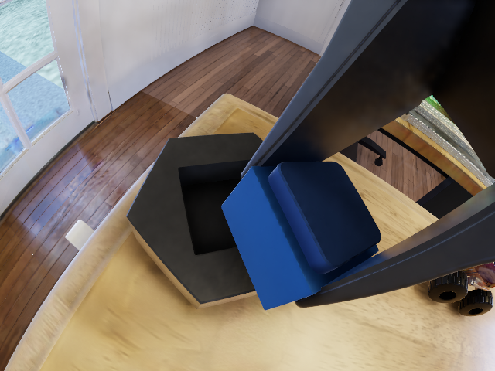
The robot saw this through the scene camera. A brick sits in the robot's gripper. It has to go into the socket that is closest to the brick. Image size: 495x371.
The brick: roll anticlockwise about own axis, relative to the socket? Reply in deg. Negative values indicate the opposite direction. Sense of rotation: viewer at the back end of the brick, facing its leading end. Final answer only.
+7
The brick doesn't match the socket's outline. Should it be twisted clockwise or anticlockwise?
clockwise
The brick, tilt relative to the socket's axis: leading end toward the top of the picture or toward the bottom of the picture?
Down
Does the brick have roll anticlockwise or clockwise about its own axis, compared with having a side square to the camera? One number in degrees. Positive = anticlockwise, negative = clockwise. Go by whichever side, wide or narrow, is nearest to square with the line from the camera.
-13
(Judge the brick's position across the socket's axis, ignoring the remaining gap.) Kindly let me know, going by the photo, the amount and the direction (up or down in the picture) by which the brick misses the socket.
Down, 20.8 mm
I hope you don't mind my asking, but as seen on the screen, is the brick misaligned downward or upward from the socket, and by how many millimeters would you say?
Downward, 20.8 mm
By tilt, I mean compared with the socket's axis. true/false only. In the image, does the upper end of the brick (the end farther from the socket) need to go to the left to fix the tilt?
true
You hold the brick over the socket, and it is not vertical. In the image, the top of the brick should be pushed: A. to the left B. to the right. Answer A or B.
A
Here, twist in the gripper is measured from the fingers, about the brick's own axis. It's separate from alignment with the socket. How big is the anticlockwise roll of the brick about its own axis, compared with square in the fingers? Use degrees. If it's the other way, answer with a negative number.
0
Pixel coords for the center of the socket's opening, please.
(232, 200)
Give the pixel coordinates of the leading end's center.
(283, 243)
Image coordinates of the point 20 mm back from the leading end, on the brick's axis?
(326, 211)
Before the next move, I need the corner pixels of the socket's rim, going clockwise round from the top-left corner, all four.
(177, 166), (260, 158), (290, 235), (194, 255)
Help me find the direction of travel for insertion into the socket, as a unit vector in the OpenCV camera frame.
[-0.24, 0.53, 0.82]
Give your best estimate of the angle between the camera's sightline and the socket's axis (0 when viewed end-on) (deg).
31 degrees
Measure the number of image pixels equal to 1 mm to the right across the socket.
2.6
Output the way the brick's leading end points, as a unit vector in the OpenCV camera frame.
[-0.45, 0.56, 0.70]
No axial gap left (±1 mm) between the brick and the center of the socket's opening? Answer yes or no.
No
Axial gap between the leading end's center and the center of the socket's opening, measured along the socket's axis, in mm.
13.7 mm
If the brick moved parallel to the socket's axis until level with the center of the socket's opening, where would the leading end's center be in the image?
(269, 255)
